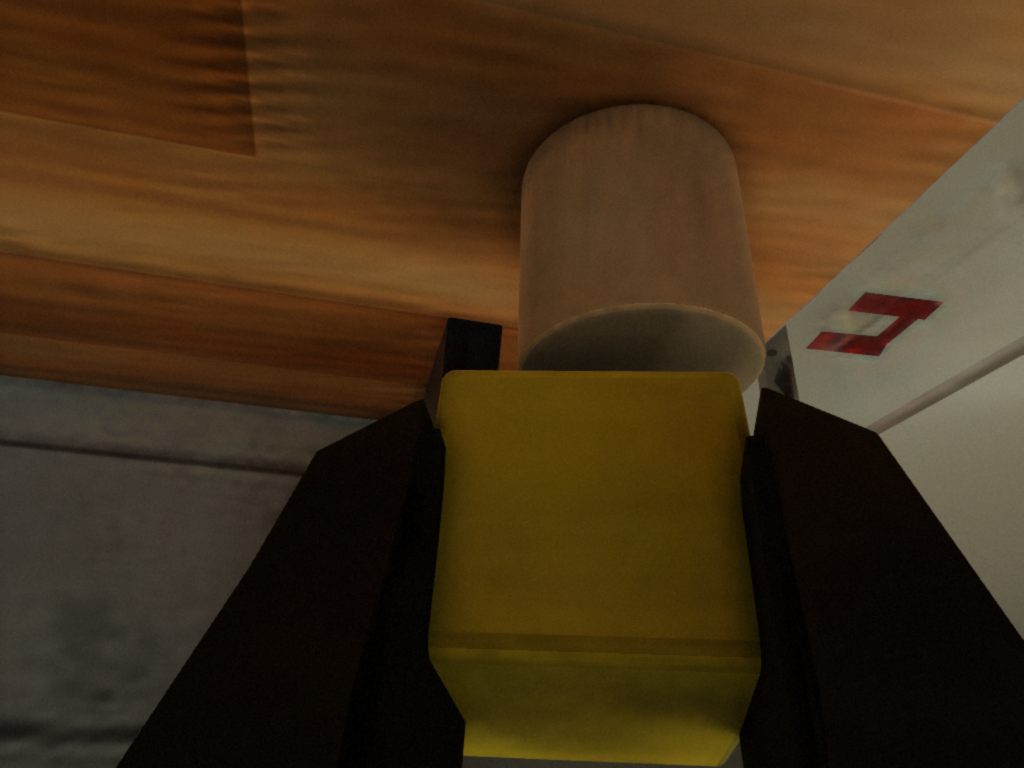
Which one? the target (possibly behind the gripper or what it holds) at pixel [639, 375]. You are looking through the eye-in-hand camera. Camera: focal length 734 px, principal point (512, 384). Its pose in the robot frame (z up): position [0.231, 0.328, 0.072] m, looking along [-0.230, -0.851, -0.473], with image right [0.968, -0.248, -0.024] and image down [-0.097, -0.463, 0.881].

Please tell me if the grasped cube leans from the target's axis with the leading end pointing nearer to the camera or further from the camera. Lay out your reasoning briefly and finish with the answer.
If it were straight, the grasped cube would be seen about 67° from end-on
It's seen about 55° from end-on
Its back end leans 67 - 55 = 12° nearer to the camera, so its leading end points further from the camera
Answer: further

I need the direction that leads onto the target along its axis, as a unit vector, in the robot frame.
[0.00, 0.00, -1.00]

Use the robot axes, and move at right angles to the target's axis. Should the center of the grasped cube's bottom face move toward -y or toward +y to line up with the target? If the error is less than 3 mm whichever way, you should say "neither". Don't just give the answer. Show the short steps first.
Move to the right ≈ 6.6 mm, along [0.99, -0.11, 0.00]
Move further from the camera ≈ -0.2 mm, along [-0.11, -0.99, 0.00]
y: 6.6 × -0.11 + -0.2 × -0.99 = -0.5 mm
Answer: neither

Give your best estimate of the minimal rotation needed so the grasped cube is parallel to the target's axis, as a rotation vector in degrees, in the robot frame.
[12, -2, 0]

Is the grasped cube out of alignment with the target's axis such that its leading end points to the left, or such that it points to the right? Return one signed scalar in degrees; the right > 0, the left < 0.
0

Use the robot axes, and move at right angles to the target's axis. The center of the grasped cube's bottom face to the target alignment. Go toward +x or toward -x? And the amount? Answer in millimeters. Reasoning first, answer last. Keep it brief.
Move to the right ≈ 6.6 mm, along [0.99, -0.11, 0.00]
Move further from the camera ≈ -0.2 mm, along [-0.11, -0.99, 0.00]
x: 6.6 × 0.99 + -0.2 × -0.11 = 6.6 mm
Answer: +x, 6.6 mm

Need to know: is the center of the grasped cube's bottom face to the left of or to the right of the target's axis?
left

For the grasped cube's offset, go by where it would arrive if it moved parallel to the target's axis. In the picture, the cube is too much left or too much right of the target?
Too much left

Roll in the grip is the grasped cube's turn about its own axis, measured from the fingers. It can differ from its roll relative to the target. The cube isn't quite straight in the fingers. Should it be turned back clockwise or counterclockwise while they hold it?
It should be turned back counterclockwise, 5 degrees.
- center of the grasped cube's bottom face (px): (584, 452)
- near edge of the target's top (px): (640, 306)
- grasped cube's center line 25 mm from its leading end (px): (588, 677)
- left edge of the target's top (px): (517, 381)
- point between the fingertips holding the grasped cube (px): (585, 475)
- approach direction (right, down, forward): [0.02, -0.88, 0.47]
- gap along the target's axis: 9.4 mm
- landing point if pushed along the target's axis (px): (582, 379)
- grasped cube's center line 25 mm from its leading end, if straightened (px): (590, 690)
